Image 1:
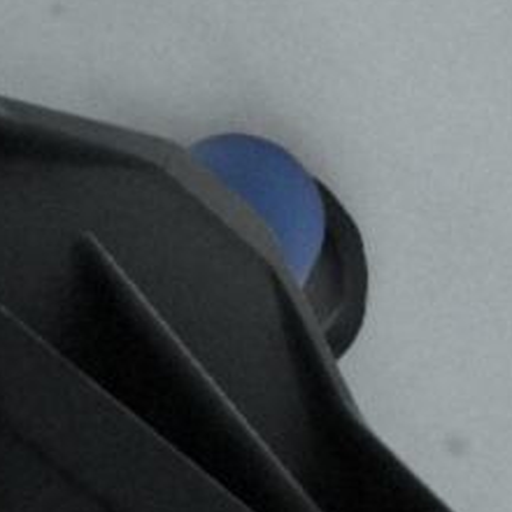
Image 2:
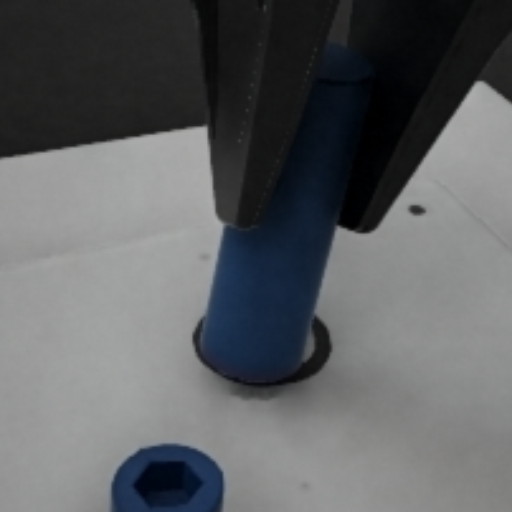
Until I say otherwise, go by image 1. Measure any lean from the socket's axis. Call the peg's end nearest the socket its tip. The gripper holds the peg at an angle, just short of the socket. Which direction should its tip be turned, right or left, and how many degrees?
Left, 4 degrees
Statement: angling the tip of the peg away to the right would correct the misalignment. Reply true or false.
false
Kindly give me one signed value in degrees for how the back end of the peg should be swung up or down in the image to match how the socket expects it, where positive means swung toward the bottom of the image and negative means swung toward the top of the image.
-7°
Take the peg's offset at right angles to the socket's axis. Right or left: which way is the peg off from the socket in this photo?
It's off to the left.
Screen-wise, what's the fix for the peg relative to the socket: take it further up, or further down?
Take it further down on the screen.
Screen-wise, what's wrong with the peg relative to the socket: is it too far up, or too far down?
It's too far up on the screen.
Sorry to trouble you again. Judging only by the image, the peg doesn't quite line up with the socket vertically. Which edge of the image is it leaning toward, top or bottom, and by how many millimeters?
Top, 5.8 mm
